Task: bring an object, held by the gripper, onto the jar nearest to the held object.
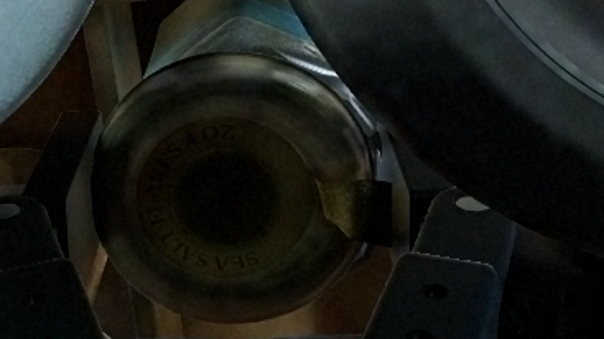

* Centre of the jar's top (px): (273, 193)
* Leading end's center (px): (232, 183)
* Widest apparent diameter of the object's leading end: 282 px
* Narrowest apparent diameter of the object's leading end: 257 px
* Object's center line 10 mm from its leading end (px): (232, 210)
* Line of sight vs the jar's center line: 26 degrees
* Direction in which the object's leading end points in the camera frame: [-0.01, -0.25, 0.97]
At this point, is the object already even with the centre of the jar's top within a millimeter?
No
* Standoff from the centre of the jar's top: 3.0 mm
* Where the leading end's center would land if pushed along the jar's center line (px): (233, 176)
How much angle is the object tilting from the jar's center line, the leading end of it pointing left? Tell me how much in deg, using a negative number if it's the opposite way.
0
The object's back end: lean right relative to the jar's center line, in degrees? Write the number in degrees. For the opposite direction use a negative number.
0
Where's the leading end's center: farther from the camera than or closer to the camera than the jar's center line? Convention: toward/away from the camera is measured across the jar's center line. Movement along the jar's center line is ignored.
Closer
